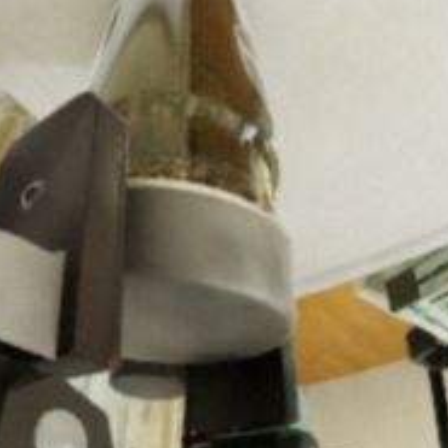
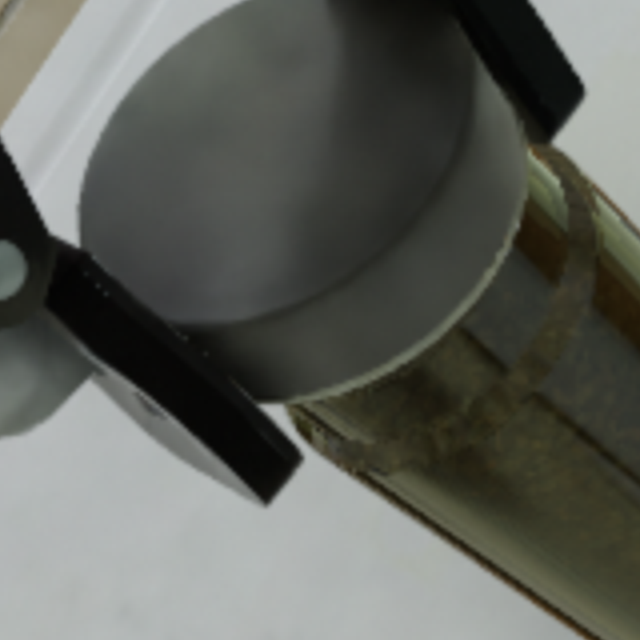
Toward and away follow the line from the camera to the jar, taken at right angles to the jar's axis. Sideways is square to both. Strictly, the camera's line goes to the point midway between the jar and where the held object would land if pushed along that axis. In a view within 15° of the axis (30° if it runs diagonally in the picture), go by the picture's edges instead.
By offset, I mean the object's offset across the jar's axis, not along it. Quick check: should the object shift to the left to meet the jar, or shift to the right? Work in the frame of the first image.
It should shift to the right.

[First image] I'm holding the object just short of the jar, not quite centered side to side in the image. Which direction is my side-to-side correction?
Rightward.

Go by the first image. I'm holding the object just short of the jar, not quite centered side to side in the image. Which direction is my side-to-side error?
Leftward.

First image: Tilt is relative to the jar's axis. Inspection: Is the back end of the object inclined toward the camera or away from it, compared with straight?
The back end is inclined 9.7° away from the camera.

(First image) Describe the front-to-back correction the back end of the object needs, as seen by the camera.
Leaning toward the camera
